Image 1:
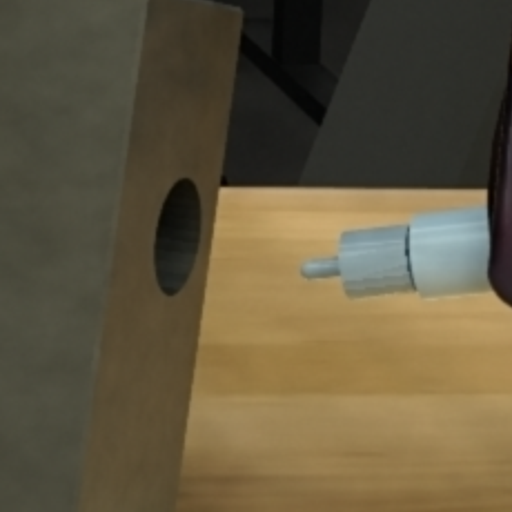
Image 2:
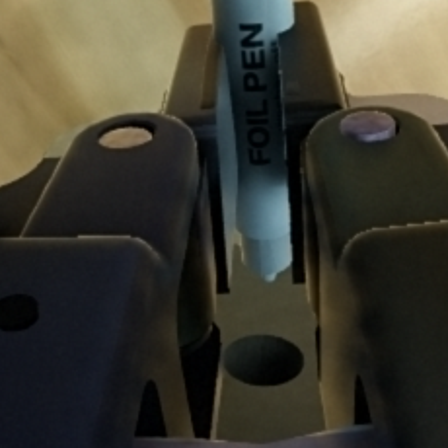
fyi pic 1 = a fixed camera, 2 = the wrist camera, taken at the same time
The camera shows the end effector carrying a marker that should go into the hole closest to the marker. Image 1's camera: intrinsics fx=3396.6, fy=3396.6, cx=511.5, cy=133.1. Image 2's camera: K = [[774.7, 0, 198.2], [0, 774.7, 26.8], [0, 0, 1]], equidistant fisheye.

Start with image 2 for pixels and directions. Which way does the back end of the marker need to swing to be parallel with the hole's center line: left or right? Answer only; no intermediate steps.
right
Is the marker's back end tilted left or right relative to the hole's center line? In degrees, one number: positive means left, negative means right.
4
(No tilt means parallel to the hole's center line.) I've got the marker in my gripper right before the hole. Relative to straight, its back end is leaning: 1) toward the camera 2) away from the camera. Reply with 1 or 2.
1
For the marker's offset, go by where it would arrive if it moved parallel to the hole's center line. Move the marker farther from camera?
No
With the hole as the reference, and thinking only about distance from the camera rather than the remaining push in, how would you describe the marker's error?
Further from the camera than the target
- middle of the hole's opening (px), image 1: (178, 236)
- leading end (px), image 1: (300, 271)
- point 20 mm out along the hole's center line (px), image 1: (333, 259)
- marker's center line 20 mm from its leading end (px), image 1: (462, 252)
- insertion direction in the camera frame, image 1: [-0.95, -0.13, 0.28]
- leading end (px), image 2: (268, 279)
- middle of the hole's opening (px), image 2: (263, 359)
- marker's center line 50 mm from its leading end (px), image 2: (252, 16)
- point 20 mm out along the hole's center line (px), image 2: (269, 266)
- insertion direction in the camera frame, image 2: [-0.01, 0.96, 0.27]
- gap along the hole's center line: 16.1 mm
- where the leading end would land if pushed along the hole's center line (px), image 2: (263, 352)
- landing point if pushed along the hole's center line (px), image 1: (176, 253)
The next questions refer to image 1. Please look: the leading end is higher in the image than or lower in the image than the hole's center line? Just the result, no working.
lower
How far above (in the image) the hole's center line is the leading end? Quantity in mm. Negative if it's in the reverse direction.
-2.0
